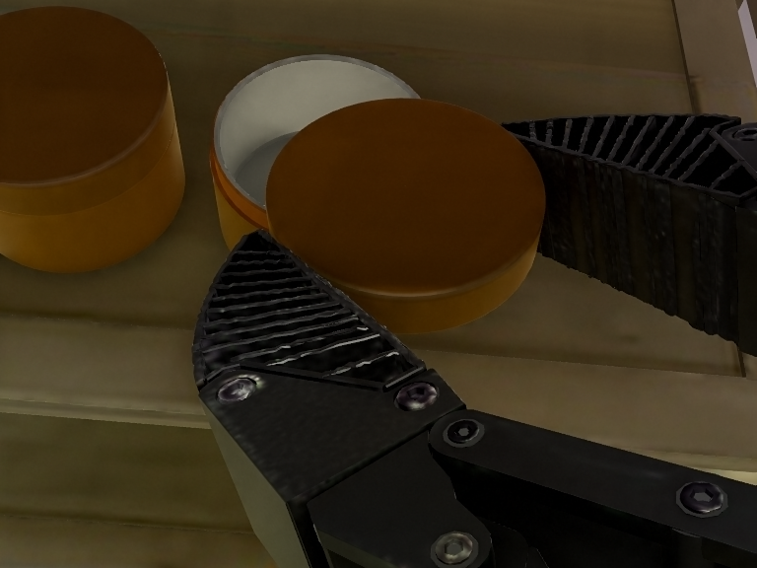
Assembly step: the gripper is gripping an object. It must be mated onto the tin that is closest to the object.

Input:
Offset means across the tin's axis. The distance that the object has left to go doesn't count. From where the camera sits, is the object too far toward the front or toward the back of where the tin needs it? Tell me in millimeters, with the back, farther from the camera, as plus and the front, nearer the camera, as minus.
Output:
-29 mm

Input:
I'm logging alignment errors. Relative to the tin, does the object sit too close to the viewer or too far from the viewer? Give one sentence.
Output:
It sits too close to the viewer.

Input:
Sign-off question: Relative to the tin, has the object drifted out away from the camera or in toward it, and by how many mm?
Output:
In toward the camera, 29 mm

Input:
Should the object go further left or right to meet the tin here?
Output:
left

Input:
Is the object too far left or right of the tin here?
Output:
right

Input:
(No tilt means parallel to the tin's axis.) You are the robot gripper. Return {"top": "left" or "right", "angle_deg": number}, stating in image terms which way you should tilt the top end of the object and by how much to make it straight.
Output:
{"top": "right", "angle_deg": 5}

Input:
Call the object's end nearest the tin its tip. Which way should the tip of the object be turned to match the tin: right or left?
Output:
Left

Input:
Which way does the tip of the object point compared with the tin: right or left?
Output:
Right

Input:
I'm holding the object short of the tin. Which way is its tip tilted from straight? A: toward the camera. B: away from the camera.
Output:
A

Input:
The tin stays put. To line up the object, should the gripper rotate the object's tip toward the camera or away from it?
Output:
Rotate the tip 7° away from the camera.

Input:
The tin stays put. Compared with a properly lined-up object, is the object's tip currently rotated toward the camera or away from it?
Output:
The tip is rotated 7° toward the camera.
